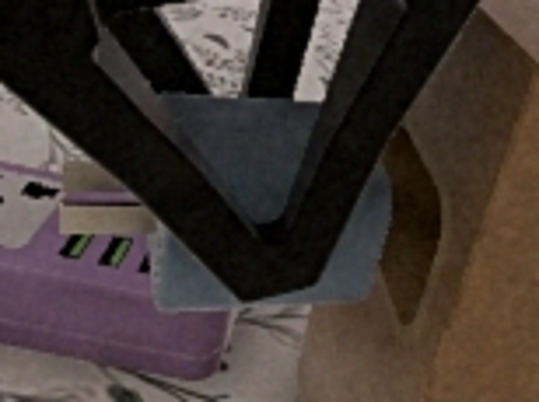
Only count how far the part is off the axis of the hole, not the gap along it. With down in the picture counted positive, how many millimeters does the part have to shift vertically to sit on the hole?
3 mm
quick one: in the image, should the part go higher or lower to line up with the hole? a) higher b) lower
b
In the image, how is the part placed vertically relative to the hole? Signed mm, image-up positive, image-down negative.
+3 mm
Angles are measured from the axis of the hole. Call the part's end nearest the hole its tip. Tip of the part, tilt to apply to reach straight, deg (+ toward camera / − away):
5°
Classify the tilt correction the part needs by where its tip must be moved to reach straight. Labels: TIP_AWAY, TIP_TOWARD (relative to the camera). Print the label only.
TIP_TOWARD
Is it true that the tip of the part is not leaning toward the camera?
Yes
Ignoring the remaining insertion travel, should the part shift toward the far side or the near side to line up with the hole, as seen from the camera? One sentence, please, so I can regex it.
It should shift toward the near side.
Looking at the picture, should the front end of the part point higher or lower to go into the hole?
lower
